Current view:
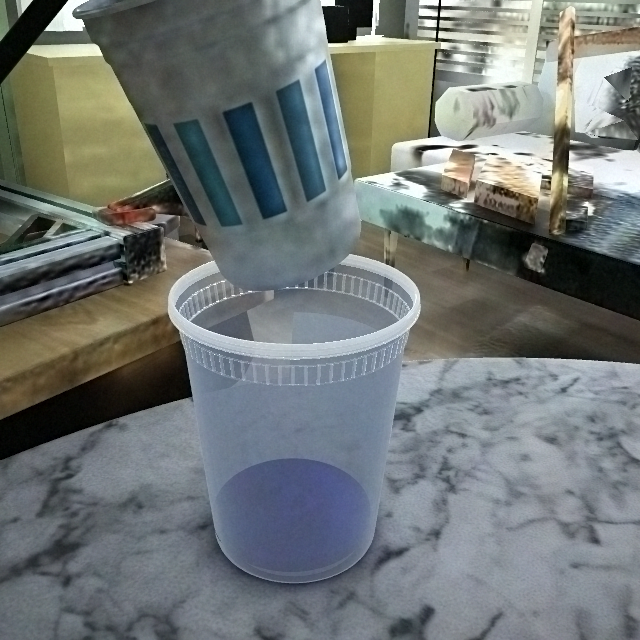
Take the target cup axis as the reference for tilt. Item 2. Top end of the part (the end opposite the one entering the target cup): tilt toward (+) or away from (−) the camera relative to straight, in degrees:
7°
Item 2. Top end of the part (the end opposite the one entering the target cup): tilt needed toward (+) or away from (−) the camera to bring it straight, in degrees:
-7°
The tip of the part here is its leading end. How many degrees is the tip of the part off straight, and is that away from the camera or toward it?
7°, away from the camera
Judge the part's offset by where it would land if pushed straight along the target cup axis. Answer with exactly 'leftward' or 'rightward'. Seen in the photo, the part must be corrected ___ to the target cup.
rightward
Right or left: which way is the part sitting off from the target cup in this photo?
left
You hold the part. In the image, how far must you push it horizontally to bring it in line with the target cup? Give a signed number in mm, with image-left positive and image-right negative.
-1.2 mm
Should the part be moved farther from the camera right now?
No
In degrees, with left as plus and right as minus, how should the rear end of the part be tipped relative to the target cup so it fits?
-17°
